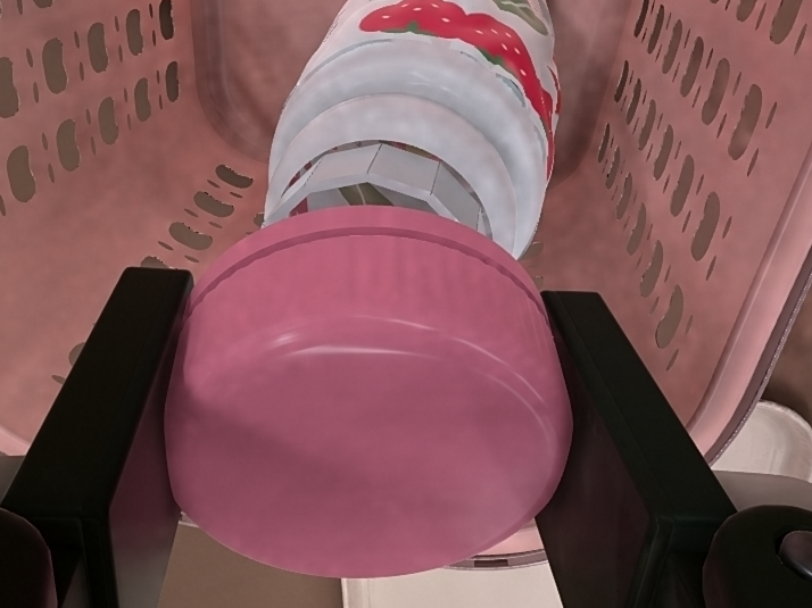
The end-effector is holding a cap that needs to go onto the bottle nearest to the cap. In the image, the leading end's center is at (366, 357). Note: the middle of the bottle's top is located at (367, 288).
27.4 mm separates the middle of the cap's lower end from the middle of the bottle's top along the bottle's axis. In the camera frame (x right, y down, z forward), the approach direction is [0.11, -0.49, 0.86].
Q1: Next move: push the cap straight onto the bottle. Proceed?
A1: No. Swing the cap's tail end 13° left and 9° closer to the camera, pivoting on its leading end. Shift the cap 0.0027 m left and 0.0070 m farther from the camera. Then guide it straight on.

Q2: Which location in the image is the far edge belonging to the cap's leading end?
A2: (323, 467)

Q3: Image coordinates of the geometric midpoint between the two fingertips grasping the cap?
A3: (363, 353)

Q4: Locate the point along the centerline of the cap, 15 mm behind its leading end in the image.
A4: (369, 468)

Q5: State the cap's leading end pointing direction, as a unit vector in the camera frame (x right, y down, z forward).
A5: [-0.06, -0.67, 0.74]

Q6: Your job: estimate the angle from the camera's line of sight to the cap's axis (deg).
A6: 45°

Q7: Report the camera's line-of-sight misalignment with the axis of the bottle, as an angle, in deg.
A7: 29°

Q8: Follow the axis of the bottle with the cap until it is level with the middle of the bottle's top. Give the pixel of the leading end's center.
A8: (399, 252)
